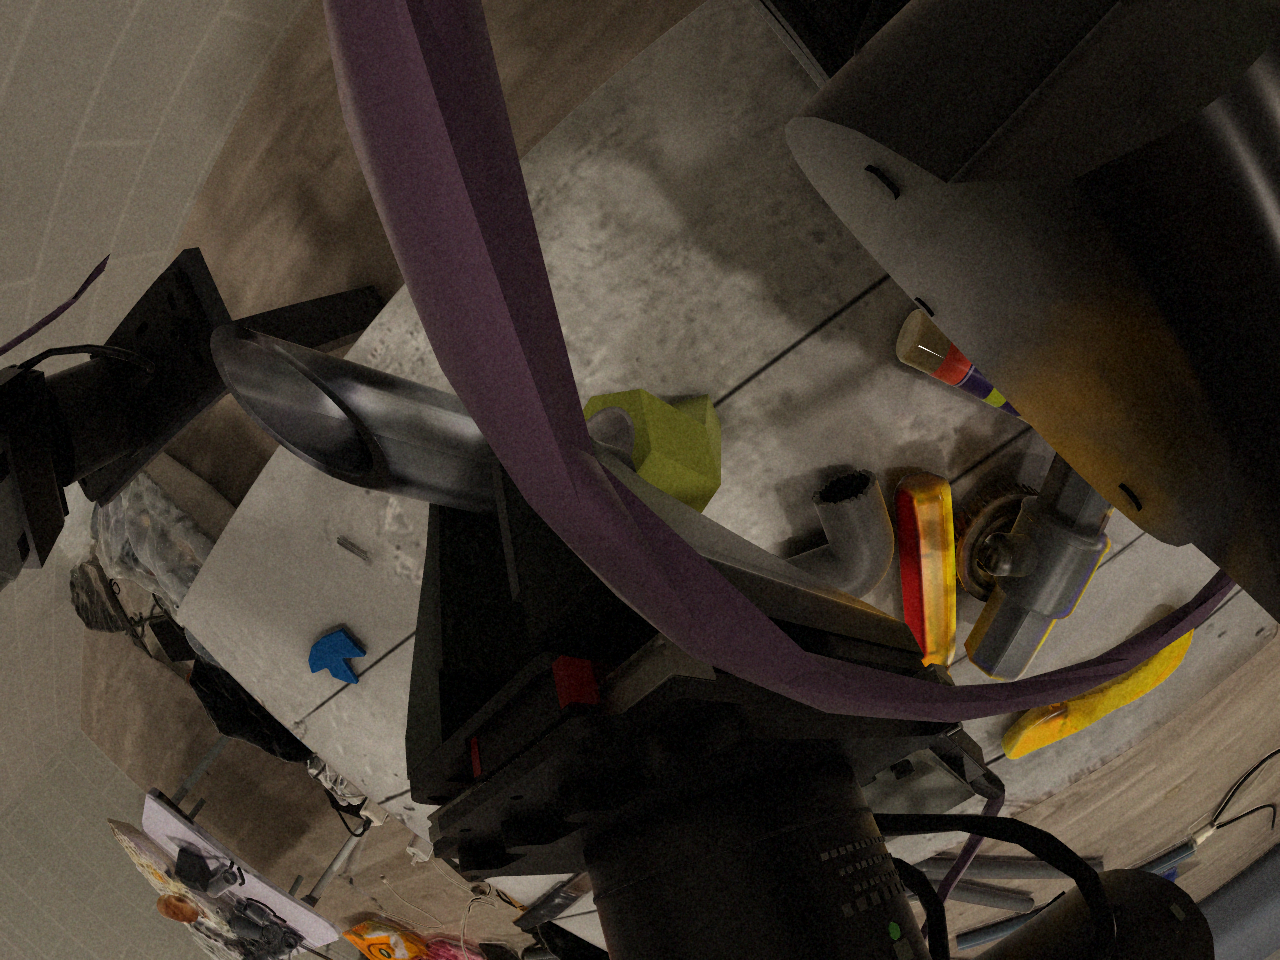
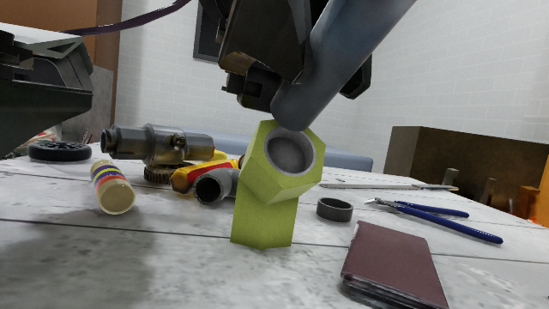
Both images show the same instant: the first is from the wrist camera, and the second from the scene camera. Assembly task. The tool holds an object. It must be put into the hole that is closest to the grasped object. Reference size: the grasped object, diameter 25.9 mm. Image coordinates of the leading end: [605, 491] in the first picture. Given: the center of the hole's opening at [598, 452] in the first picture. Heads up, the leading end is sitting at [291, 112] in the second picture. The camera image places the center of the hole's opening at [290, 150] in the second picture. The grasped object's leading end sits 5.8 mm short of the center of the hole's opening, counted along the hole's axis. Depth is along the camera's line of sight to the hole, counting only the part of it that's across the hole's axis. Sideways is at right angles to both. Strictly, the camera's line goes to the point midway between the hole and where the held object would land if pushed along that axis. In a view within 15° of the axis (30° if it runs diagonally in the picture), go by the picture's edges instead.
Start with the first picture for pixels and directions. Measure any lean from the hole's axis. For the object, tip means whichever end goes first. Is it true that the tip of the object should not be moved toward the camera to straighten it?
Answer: No
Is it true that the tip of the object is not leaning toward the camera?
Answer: Yes
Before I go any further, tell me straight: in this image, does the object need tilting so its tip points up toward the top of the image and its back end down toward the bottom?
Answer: No
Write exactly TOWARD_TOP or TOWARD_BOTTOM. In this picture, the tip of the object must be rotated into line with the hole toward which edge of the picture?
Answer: TOWARD_BOTTOM
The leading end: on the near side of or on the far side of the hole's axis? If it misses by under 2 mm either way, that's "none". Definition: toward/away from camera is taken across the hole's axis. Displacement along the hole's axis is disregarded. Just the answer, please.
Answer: near side
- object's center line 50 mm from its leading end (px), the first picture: [448, 450]
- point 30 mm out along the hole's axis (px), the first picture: [521, 417]
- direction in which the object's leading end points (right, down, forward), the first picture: [0.71, 0.21, 0.68]
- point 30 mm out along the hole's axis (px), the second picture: [314, 122]
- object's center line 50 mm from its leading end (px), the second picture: [341, 41]
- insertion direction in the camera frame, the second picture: [-0.31, 0.41, 0.86]
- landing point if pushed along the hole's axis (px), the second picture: [287, 118]
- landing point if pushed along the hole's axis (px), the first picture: [620, 497]
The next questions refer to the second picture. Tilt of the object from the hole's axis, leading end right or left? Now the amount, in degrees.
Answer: left, 1°
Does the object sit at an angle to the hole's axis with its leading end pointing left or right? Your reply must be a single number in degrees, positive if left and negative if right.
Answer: 1
